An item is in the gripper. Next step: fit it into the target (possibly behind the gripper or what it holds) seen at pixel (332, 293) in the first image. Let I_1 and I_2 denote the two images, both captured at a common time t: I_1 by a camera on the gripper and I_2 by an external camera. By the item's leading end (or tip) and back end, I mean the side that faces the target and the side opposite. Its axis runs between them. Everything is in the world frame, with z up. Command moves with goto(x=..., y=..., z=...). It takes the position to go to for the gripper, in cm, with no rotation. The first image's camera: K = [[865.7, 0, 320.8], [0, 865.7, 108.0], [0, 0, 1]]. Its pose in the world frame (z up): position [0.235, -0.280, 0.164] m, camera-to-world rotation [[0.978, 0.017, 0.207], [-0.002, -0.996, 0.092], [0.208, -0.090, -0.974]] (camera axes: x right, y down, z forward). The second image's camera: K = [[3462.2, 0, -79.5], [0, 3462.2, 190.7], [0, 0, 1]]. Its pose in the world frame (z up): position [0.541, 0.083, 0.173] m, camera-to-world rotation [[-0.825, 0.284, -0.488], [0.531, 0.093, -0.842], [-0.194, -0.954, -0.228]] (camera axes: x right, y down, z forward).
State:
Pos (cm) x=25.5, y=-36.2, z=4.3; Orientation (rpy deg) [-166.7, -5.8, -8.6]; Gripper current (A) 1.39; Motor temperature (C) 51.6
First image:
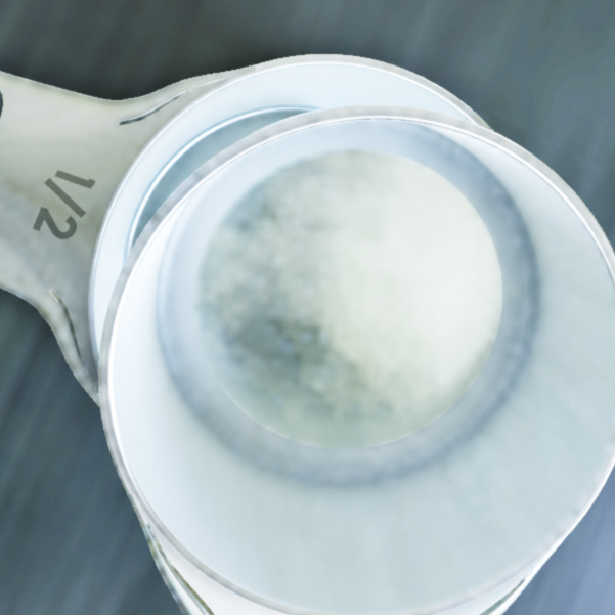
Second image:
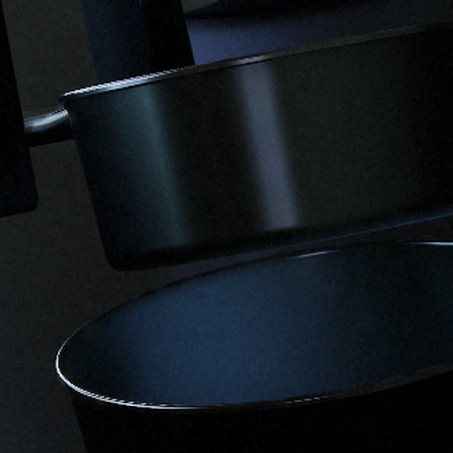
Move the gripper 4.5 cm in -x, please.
goto(x=21.0, y=-36.2, z=4.3)
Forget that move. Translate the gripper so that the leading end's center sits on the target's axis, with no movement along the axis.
goto(x=25.5, y=-36.2, z=4.3)
